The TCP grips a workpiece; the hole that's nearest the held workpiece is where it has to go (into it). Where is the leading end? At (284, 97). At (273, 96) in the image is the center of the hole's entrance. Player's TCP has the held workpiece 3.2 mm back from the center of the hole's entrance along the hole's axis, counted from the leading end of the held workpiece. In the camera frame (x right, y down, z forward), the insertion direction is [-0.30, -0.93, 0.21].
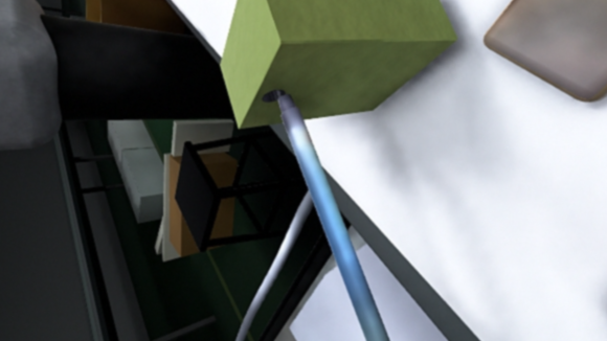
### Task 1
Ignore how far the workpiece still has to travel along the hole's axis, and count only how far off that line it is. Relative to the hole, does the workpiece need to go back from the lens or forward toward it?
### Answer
Back from the lens, 2 mm.

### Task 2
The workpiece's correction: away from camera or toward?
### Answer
Away from the camera.

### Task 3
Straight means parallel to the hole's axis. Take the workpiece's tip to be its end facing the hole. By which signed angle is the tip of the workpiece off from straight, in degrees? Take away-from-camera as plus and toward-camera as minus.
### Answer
-2.7°

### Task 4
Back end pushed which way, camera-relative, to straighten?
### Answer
Toward the camera.

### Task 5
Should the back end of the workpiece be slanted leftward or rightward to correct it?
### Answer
It should be slanted leftward.

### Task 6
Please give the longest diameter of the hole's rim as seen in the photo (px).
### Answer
21 px

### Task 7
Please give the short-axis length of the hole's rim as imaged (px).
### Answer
9 px

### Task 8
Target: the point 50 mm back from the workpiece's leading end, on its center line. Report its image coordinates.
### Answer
(329, 215)

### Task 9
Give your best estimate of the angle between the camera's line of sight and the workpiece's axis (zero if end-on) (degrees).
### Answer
68.1°

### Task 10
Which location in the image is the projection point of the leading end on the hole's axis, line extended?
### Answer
(275, 103)

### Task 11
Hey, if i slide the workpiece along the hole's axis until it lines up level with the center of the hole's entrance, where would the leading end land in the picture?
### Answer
(282, 90)
